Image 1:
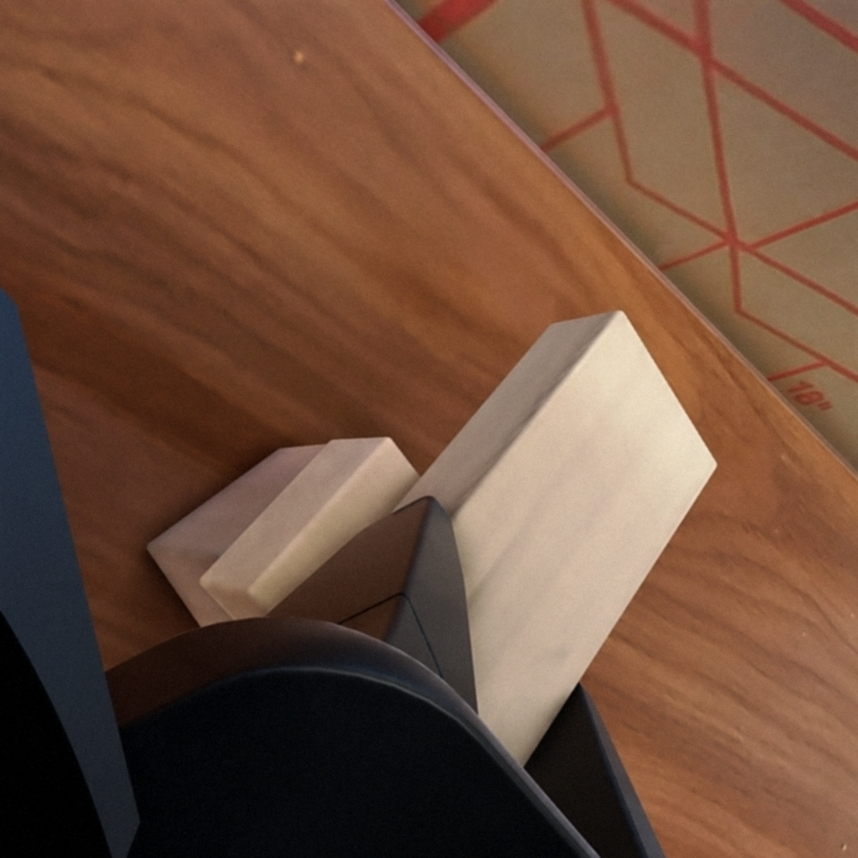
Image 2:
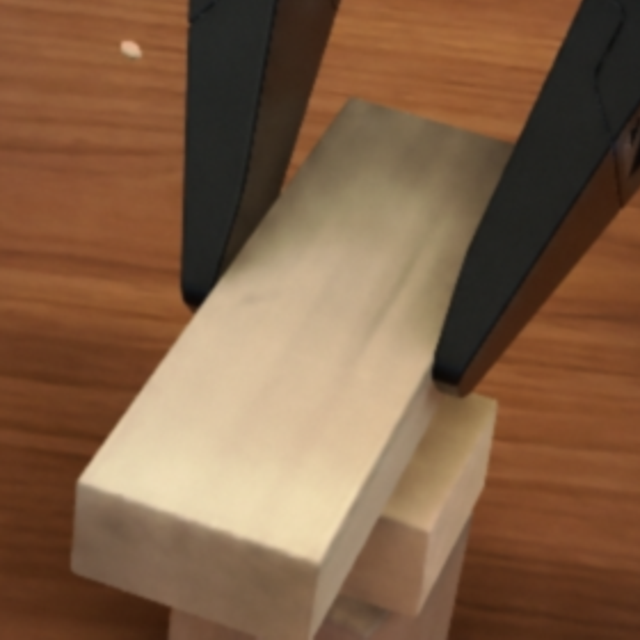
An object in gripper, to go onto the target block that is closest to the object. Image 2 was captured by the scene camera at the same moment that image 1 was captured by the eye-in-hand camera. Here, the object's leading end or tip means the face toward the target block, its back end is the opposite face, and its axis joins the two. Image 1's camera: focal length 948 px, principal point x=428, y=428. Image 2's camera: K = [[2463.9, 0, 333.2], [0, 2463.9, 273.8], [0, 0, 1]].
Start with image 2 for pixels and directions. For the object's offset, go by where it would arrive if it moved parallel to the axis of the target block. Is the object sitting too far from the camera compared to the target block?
Yes
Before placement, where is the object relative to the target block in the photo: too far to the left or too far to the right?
It's too far to the left.
